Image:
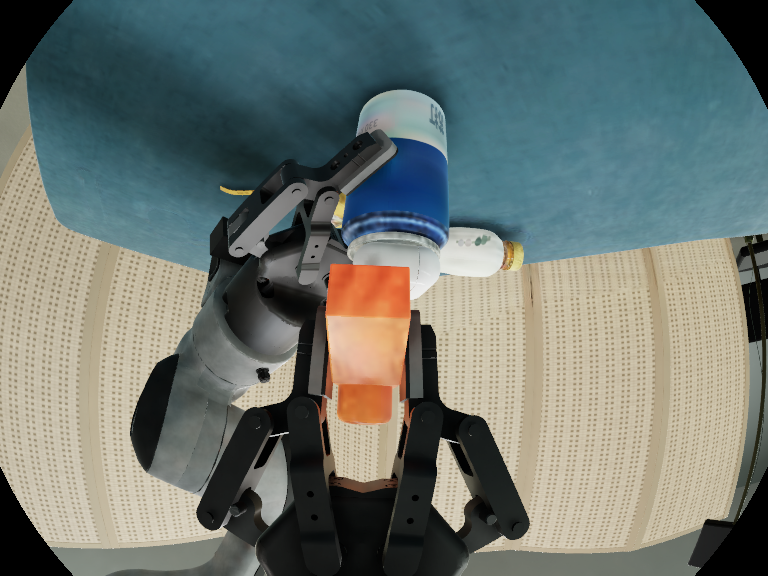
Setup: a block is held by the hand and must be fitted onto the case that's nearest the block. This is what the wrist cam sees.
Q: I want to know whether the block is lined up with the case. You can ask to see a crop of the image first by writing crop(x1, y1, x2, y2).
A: crop(180, 210, 490, 520)
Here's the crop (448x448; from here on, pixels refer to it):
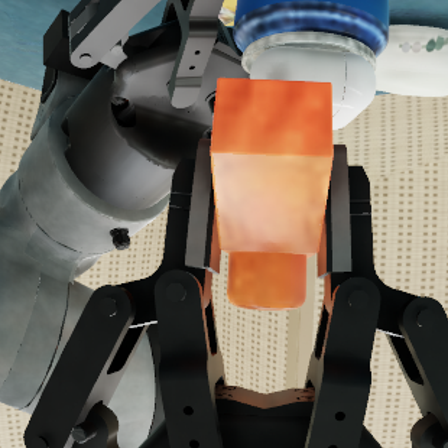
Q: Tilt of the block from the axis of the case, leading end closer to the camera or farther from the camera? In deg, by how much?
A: 8° farther
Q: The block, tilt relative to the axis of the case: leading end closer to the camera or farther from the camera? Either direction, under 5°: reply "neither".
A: farther
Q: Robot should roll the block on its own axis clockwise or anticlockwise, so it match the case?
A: clockwise
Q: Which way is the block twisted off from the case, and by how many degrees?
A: Counterclockwise, 4°
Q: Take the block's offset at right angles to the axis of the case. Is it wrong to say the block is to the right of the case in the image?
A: Yes
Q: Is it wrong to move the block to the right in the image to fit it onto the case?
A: No
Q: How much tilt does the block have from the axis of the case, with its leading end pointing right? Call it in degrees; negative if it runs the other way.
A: -1
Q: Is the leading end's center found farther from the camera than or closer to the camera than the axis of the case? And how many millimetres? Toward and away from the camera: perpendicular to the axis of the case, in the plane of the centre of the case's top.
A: Can't tell exactly from this view: probably between 26.0 mm closer and 16.0 mm closer. I'd look again from closer, or from another side.
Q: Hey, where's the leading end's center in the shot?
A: [273, 122]
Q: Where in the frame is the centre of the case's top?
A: [307, 119]
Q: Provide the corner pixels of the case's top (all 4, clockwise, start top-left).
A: [264, 101], [365, 109], [339, 132], [260, 127]
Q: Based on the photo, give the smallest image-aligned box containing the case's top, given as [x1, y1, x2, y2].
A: [260, 101, 365, 132]
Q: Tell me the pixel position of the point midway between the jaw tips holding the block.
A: [271, 172]
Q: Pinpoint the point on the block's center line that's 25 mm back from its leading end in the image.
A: [270, 199]
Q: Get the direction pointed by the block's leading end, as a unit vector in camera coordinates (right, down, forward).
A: [0.02, -0.92, 0.38]
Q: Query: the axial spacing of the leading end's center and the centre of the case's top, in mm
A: 7.2
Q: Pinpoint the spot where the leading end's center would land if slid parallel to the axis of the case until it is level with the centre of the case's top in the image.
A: [275, 100]
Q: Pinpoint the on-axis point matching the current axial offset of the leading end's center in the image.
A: [306, 137]
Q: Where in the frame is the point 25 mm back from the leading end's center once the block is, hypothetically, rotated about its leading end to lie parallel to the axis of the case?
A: [269, 200]
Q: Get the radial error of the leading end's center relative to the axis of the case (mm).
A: 26.7
